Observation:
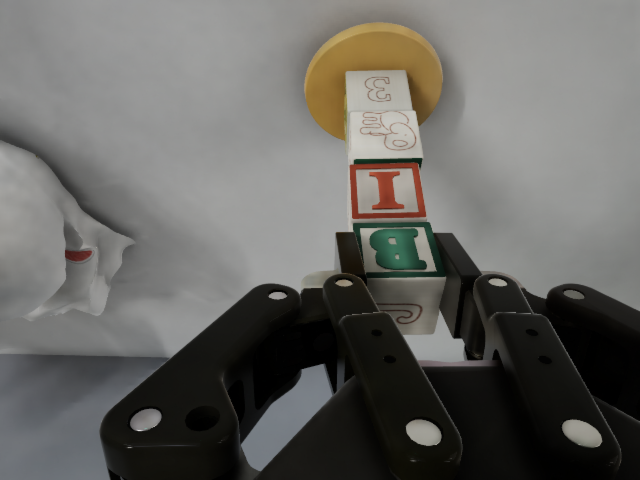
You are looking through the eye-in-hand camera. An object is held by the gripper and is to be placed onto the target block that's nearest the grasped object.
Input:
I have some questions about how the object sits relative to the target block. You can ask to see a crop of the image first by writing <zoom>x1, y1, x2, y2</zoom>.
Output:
<zoom>280, 150, 460, 330</zoom>
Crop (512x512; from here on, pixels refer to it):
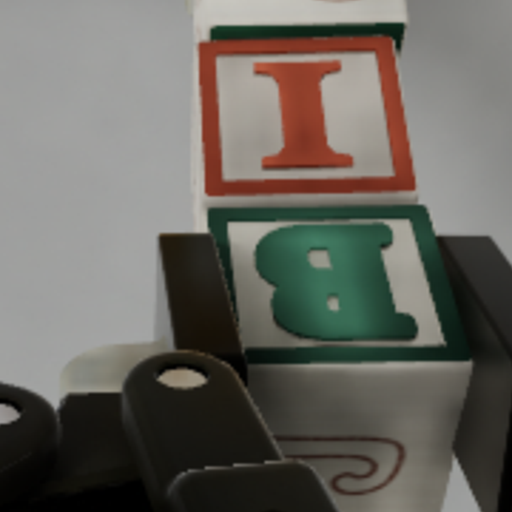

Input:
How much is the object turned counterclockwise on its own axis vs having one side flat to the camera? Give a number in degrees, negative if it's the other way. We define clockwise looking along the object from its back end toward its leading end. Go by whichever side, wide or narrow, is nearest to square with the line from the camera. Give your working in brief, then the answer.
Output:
Across its leading end, its midline runs from (197, 289) to (414, 286)
Square to the camera, that would run from (199, 305) to (415, 268)
So it's rolled about 12° clockwise
Final answer: -12

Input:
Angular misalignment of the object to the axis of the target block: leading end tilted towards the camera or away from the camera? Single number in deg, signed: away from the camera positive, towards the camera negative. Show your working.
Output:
If it were straight, the object would be seen about 58° from end-on
It's seen about 43° from end-on
Its back end leans 58 - 43 = 15° towards the camera, so its leading end points away from the camera
Final answer: 15

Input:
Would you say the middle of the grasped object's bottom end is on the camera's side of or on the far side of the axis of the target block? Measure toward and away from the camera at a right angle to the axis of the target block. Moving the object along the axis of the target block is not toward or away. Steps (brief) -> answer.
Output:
Leading end at (306, 287), target block at (302, 259)
Gap along the axis ≈ 8.2 mm
Pushed straight on, it lands at (301, 239)
Its miss has a component of 19.8 px towards the camera
Scale that way ≈ 3.88 px/mm
Offset = 19.8 / 3.88 = 5.1 mm
Final answer: camera's side

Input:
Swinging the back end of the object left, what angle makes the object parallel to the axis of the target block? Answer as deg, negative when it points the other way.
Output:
3

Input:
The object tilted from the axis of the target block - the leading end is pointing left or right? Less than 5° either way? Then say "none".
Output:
none

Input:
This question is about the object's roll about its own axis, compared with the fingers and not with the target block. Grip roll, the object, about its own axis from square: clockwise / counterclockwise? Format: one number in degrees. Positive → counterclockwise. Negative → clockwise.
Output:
1

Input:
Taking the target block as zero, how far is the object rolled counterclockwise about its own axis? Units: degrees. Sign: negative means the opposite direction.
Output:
-1

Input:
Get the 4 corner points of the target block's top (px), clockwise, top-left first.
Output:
(200, 198), (423, 193), (391, 312), (196, 316)

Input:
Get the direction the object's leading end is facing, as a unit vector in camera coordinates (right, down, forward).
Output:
[-0.01, -0.65, 0.76]

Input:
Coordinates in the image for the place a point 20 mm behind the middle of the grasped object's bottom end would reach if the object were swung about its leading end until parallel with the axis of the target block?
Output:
(318, 415)

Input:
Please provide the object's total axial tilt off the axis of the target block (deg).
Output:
15
